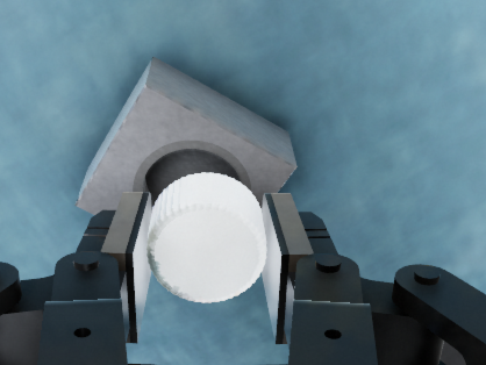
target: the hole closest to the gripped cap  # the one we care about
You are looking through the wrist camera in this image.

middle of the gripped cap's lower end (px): [206, 223]
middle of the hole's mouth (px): [192, 193]
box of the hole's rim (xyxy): [141, 148, 242, 234]
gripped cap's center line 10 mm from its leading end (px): [206, 242]
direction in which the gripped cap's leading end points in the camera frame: [-0.02, -0.33, 0.94]
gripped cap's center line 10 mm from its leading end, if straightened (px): [206, 246]
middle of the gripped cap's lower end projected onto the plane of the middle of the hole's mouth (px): [207, 175]

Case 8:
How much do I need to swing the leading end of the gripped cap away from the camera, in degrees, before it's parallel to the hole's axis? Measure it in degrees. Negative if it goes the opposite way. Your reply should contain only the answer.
-7

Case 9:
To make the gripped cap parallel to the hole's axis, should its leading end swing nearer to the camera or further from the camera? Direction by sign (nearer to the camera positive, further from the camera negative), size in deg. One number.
7

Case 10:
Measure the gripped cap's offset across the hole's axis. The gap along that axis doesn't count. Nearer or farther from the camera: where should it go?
farther

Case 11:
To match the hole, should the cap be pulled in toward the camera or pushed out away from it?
Pushed out
